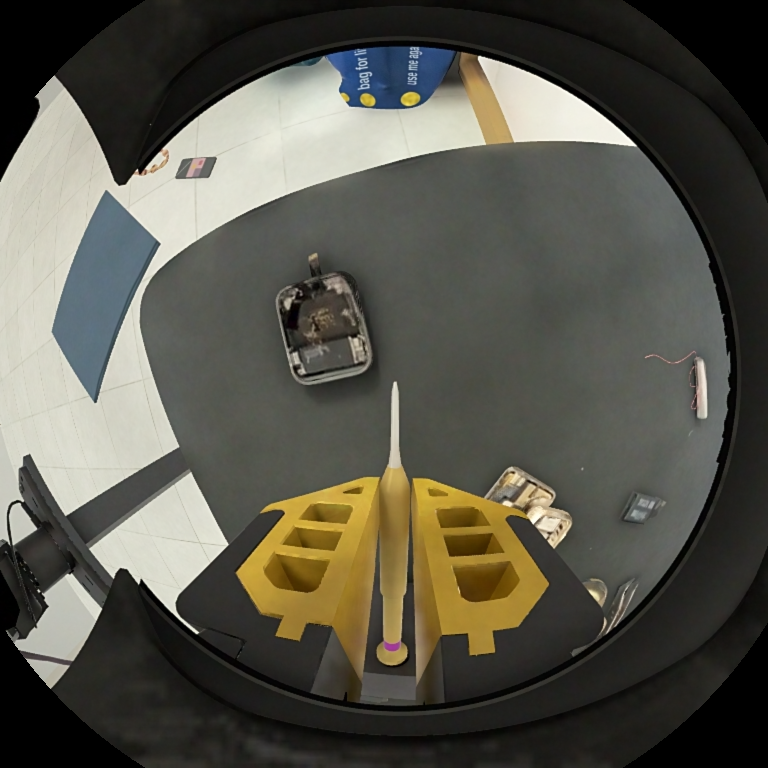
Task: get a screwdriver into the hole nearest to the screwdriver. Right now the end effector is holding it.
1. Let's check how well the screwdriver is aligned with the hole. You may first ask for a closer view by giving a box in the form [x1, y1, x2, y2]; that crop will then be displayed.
[320, 600, 440, 720]
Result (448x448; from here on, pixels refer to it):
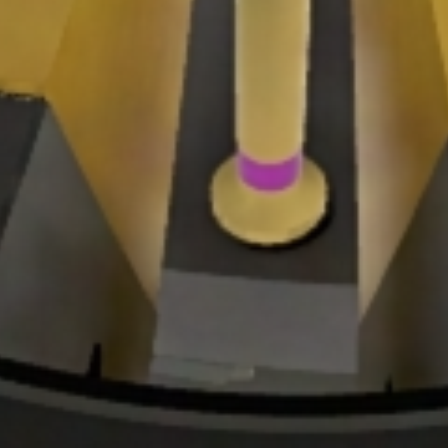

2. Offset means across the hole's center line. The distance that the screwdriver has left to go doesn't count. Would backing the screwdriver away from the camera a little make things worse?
No

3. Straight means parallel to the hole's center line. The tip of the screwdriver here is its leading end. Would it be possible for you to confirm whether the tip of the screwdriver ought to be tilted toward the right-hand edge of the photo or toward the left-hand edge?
It ought to be tilted toward the right-hand edge.

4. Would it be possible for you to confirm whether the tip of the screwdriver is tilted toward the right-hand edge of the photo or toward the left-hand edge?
It is tilted toward the left-hand edge.

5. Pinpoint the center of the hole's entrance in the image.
(278, 206)

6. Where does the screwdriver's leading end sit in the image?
(268, 203)

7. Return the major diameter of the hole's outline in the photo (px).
117

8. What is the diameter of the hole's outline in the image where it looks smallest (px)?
88

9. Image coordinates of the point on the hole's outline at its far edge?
(264, 164)

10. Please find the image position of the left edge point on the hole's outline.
(221, 220)

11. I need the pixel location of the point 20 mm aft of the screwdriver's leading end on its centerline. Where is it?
(270, 121)

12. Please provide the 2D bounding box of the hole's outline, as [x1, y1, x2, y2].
[220, 162, 336, 252]

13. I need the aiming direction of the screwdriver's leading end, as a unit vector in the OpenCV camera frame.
[0.00, 0.99, 0.15]

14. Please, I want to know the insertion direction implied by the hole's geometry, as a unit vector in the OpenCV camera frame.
[0.16, 0.97, 0.17]

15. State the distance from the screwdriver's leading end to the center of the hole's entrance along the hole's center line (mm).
7

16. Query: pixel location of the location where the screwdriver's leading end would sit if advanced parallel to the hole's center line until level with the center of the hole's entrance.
(277, 229)
